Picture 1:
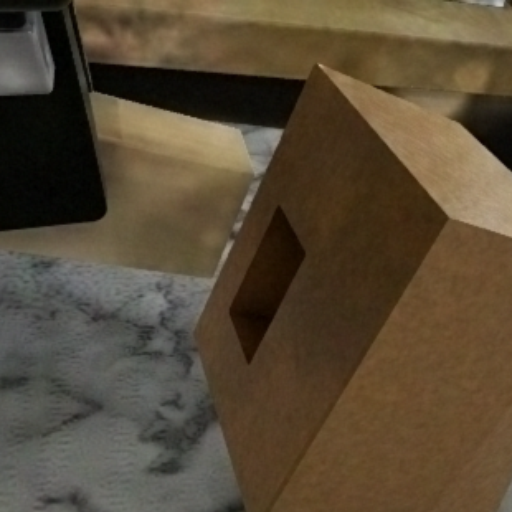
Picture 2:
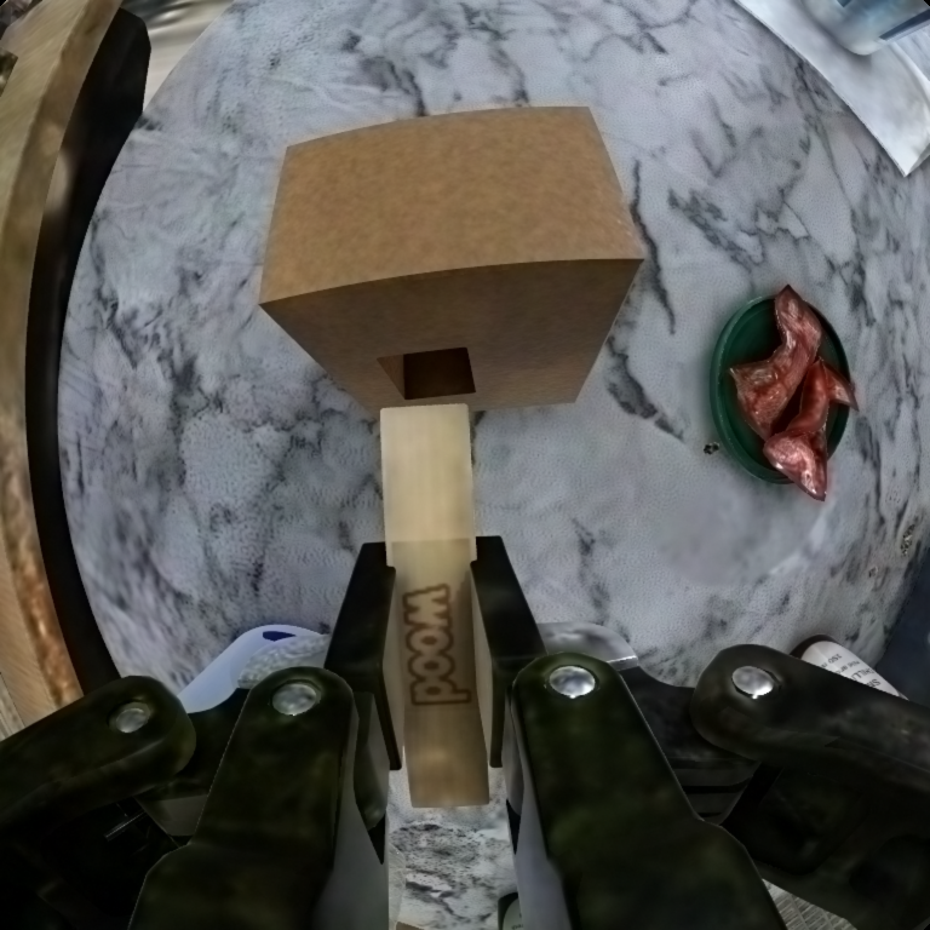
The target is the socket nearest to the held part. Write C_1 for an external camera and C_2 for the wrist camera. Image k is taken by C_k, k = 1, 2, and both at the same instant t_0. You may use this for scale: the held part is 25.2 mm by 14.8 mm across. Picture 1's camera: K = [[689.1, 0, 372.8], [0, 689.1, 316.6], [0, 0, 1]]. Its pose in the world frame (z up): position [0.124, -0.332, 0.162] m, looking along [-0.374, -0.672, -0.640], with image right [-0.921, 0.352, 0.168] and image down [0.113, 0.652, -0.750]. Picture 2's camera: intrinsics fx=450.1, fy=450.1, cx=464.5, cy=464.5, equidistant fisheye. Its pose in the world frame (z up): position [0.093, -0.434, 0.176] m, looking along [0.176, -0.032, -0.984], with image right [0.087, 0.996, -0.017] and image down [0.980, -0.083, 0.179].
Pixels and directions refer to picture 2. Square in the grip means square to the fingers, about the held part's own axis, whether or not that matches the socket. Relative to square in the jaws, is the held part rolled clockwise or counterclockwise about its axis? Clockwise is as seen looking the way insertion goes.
counterclockwise

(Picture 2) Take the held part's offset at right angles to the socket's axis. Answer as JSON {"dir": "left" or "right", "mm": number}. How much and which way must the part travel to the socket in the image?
{"dir": "right", "mm": 1}

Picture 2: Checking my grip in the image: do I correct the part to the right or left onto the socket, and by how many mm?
Right, 1 mm

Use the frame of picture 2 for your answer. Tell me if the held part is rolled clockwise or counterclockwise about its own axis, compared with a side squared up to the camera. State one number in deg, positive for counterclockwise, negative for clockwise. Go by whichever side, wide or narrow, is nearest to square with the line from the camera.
2

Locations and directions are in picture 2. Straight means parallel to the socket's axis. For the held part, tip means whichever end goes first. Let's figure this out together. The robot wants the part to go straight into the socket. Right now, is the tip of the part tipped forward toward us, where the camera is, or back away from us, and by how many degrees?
Forward toward us, 5 degrees.

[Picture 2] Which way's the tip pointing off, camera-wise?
Toward the camera.

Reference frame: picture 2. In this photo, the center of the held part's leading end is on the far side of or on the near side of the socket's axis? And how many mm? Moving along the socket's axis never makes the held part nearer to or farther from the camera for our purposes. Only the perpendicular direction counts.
near side, 16 mm

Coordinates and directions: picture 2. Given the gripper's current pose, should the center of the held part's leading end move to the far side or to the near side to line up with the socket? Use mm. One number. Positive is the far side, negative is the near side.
16

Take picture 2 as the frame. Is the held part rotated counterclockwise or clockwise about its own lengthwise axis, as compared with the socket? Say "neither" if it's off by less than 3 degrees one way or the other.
clockwise

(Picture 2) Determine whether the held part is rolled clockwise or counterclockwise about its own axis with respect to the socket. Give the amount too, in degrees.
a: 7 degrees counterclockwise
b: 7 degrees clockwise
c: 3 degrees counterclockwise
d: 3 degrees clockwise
b

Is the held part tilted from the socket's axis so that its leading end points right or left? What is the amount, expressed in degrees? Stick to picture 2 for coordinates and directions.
right, 1 degree

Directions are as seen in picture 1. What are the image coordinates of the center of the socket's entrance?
(263, 285)

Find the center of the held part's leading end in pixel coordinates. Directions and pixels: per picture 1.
(226, 206)

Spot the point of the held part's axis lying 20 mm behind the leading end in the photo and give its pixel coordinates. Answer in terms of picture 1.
(116, 184)

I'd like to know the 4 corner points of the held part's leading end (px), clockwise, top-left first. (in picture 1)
(241, 128), (256, 173), (212, 280), (202, 233)

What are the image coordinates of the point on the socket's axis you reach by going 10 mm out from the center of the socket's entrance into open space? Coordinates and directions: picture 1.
(219, 276)

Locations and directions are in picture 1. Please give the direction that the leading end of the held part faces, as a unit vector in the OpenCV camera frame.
[0.85, 0.11, 0.52]

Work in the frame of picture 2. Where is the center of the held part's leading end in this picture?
(427, 419)

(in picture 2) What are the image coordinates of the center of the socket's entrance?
(431, 377)

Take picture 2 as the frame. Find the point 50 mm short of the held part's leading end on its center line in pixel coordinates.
(442, 673)

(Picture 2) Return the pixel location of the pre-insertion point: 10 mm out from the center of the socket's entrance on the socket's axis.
(434, 417)

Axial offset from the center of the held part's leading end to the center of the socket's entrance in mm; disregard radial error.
15 mm

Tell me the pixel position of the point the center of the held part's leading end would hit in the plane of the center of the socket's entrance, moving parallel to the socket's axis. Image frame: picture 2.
(423, 348)

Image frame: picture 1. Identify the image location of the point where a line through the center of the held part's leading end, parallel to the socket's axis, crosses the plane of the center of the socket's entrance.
(295, 224)

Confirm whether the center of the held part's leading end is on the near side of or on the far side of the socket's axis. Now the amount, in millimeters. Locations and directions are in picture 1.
near side, 9 mm

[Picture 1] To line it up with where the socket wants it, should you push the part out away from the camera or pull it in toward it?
Push out
